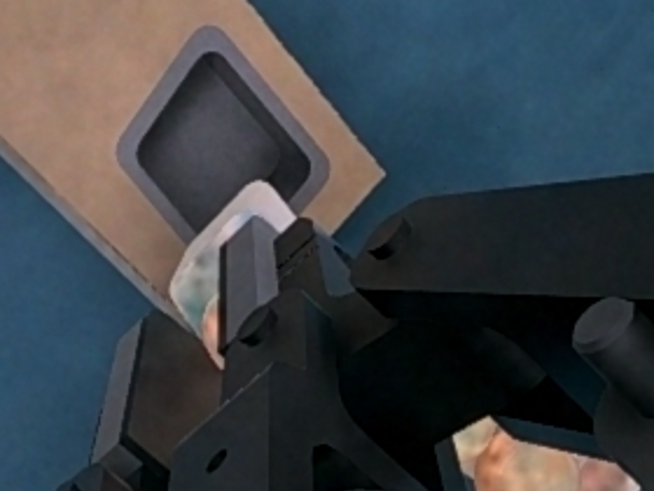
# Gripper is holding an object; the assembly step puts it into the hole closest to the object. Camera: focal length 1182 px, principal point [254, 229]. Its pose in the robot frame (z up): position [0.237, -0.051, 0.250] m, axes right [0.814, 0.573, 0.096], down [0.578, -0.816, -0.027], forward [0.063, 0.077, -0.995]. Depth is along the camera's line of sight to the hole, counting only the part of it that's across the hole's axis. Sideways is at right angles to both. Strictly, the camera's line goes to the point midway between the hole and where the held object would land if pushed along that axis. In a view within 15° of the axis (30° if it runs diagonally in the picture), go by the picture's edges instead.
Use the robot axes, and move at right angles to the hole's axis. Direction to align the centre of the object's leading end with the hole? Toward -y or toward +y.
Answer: +y

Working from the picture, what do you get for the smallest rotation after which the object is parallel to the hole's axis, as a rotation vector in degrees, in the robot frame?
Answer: [-19, 24, 10]

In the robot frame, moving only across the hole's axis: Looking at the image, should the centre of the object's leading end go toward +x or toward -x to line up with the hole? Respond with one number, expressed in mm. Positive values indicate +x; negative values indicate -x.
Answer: -13.0

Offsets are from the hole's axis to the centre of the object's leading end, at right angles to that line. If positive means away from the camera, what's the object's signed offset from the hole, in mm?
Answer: +12.7 mm

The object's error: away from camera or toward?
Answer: Away from the camera.

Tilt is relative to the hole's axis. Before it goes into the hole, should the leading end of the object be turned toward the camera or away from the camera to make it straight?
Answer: toward

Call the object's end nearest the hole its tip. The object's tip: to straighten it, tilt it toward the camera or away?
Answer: Toward, by 28.3°.

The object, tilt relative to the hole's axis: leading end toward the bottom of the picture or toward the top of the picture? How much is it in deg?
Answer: 16.8° up

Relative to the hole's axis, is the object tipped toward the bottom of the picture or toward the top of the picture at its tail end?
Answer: down

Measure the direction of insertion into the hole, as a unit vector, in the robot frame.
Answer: [-0.46, 0.00, -0.89]
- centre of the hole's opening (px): [221, 161]
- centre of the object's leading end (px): [265, 274]
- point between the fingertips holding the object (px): [238, 340]
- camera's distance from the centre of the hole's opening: 20.2 cm
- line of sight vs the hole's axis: 28.5°
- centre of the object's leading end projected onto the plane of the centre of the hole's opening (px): [241, 259]
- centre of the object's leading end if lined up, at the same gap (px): [245, 172]
